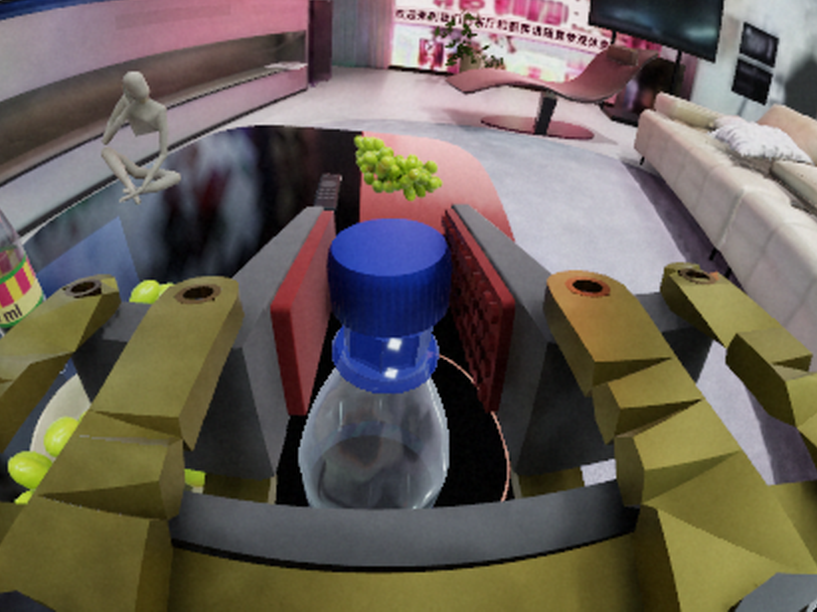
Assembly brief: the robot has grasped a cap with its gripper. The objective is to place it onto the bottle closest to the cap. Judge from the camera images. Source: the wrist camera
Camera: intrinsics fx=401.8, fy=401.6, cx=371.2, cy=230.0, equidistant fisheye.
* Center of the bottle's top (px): (389, 308)
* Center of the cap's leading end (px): (389, 298)
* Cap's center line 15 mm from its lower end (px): (388, 247)
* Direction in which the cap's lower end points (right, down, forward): [0.04, 0.89, 0.46]
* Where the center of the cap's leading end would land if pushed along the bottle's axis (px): (388, 315)
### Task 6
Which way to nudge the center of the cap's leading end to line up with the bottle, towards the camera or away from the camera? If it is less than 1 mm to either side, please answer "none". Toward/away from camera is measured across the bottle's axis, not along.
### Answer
Away
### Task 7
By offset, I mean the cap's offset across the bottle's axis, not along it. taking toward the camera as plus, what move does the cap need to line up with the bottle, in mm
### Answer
-2.9 mm
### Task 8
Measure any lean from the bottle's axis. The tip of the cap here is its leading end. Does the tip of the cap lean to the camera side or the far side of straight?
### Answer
It leans to the camera side, by 3°.
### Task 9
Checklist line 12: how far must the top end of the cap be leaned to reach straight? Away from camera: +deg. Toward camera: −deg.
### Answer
-3°
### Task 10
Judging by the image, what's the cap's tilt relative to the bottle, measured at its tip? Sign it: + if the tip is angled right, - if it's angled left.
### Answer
5°
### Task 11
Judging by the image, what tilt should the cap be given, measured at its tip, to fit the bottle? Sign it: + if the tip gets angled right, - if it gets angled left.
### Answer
-5°
